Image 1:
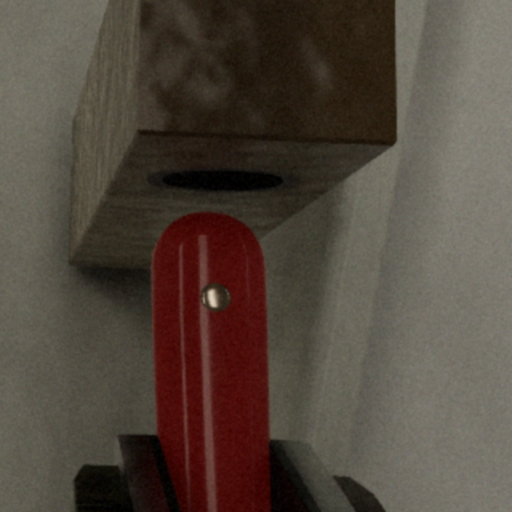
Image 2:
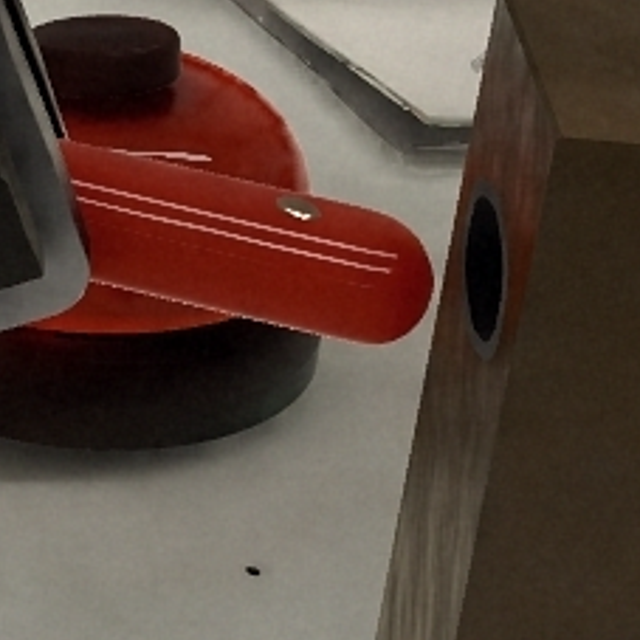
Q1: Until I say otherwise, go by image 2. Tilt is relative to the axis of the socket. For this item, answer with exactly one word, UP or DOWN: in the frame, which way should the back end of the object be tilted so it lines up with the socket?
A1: DOWN
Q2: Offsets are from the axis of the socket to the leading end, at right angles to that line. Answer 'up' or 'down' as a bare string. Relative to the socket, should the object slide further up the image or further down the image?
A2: up
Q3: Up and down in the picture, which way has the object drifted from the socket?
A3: Down
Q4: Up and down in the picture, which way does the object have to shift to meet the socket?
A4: Up
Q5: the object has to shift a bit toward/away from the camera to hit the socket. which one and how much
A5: toward, 3.3 mm
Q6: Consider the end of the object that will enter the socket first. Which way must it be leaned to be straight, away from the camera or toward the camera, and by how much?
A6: Toward the camera, 5°
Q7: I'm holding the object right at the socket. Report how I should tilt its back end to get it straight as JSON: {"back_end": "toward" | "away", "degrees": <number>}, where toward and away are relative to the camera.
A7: {"back_end": "away", "degrees": 5}
